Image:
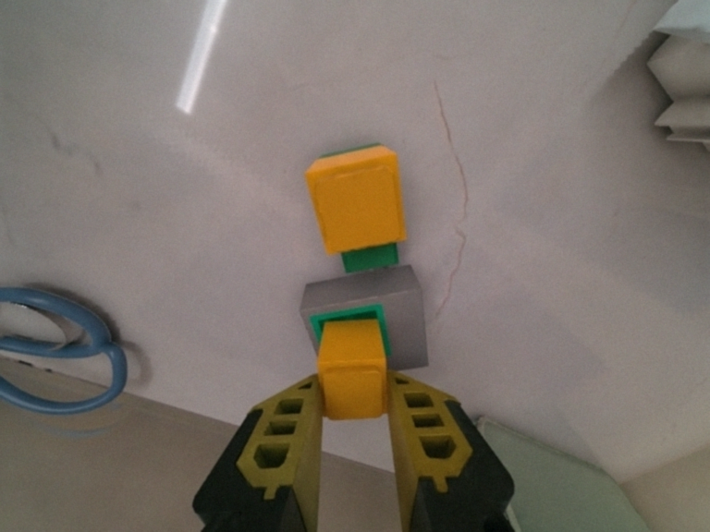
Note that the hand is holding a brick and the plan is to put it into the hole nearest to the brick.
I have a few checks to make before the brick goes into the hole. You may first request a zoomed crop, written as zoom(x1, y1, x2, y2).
zoom(260, 290, 450, 480)
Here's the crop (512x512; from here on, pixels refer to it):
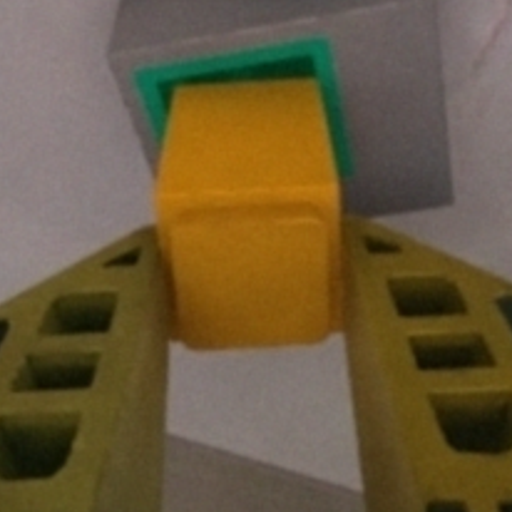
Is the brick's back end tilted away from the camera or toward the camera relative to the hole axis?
toward
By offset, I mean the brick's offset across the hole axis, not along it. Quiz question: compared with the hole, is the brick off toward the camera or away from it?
Away from it
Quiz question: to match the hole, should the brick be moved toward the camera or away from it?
Toward it
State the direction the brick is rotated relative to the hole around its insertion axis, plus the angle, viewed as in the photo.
clockwise, 8°
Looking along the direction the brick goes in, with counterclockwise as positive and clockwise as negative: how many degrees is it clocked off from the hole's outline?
-8°
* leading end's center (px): (250, 143)
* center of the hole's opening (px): (248, 126)
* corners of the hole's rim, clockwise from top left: (154, 81), (312, 53), (334, 166), (193, 190)
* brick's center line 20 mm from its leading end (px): (250, 200)
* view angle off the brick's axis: 33°
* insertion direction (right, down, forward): [-0.03, -0.48, 0.88]
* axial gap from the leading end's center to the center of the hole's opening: 3.7 mm
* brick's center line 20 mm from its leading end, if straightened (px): (252, 216)
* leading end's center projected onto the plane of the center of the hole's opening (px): (249, 132)
